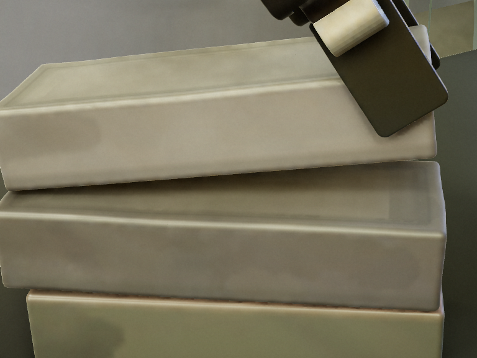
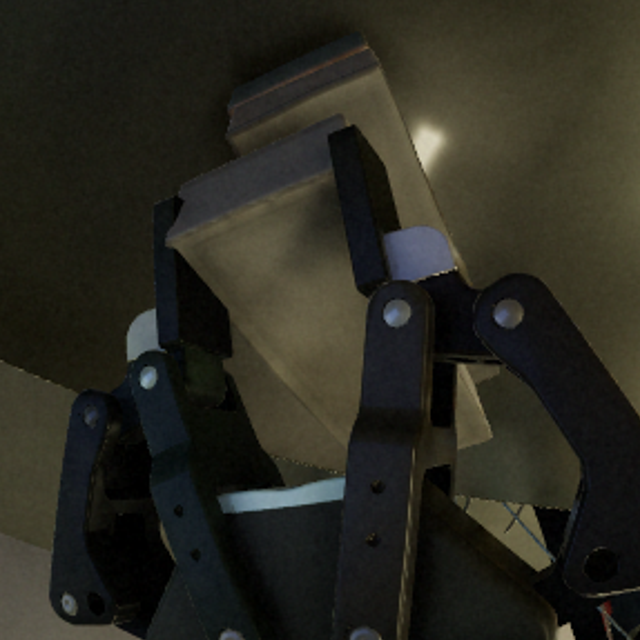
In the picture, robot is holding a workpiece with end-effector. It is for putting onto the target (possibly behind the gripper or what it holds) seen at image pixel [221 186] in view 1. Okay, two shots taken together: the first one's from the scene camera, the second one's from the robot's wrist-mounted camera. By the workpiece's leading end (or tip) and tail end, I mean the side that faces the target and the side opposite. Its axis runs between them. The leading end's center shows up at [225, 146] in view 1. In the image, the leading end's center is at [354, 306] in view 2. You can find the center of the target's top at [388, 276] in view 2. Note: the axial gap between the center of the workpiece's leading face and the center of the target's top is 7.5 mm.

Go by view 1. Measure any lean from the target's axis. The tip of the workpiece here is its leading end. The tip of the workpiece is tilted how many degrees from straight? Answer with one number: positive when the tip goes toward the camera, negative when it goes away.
+2.3°
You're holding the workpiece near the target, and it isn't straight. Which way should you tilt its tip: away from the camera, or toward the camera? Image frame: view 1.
away
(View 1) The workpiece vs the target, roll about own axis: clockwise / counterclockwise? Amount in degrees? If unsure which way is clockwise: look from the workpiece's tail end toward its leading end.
counterclockwise, 0.8°
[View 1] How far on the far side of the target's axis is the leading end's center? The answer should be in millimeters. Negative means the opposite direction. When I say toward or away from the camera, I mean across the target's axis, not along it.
12.8
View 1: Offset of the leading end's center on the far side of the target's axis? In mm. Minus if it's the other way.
12.8
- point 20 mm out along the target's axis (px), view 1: [218, 124]
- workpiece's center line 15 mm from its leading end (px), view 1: [217, 100]
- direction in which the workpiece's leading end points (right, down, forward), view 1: [0.15, 0.91, 0.39]
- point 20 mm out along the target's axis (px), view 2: [397, 315]
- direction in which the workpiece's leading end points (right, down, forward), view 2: [-0.10, -0.55, 0.83]
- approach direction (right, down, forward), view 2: [-0.07, -0.46, 0.89]
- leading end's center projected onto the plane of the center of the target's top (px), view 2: [352, 292]
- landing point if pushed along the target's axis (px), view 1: [226, 168]
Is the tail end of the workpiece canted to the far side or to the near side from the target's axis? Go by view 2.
far side
